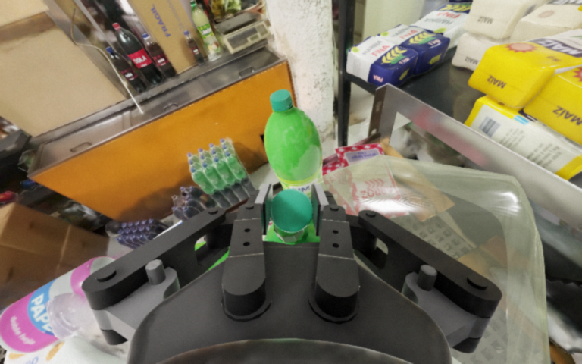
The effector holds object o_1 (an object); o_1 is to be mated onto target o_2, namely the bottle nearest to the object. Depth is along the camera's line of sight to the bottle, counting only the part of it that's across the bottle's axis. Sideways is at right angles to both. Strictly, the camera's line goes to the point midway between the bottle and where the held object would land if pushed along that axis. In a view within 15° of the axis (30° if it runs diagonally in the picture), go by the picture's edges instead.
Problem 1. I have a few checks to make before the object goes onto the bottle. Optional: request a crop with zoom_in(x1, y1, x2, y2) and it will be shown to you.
zoom_in(240, 170, 340, 270)
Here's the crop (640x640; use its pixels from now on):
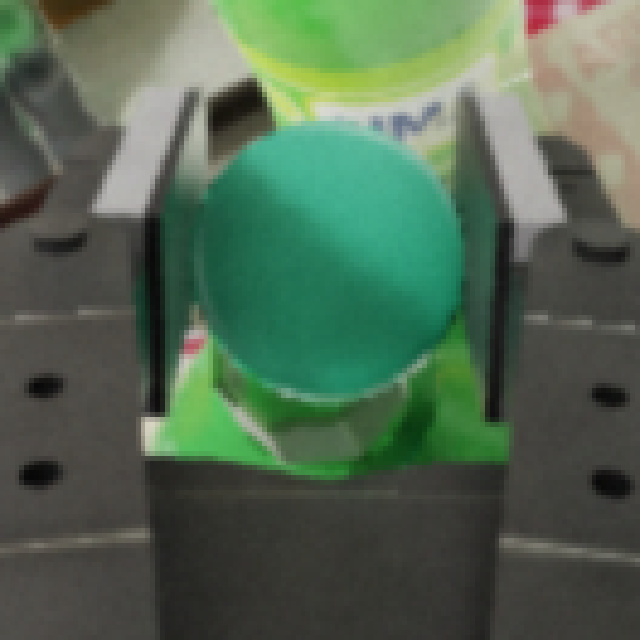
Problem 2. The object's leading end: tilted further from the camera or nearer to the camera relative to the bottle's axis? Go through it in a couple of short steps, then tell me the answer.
Leading end at (329,269)
10 mm back along its center line: (328,260)
If it were straight, that would be at (312,228)
The difference has a component of 31.4 px nearer to the camera
At about 7.59 px/mm, that's 31.4 / 7.59 = 4.1 mm
Its tail end leans asin(4.1 / 10) = 24° that way, so its leading end points further from the camera
Final answer: Further
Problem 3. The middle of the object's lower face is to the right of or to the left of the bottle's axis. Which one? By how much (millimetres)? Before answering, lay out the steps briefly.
Leading end at (329,269), bottle at (301,339)
Gap along the axis ≈ 18.7 mm
Pushed straight on, it lands at (356,335)
Its miss has a component of 51.7 px to the right
Scale that way ≈ 7.6 px/mm
Offset = 51.7 / 7.6 = 6.8 mm
Final answer: 6.8 mm right
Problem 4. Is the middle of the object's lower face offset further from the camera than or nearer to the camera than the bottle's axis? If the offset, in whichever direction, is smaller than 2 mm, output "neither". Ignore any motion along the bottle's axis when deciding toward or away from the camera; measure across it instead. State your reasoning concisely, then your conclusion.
Leading end at (329,269), bottle at (301,339)
Gap along the axis ≈ 18.7 mm
Pushed straight on, it lands at (356,335)
Its miss has a component of 20.7 px nearer to the camera
Scale that way ≈ 6.84 px/mm
Offset = 20.7 / 6.84 = 3.0 mm
Final answer: Nearer
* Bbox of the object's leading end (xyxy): [198, 141, 459, 404]
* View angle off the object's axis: 6 degrees
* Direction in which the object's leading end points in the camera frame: [0.01, 0.25, 0.97]
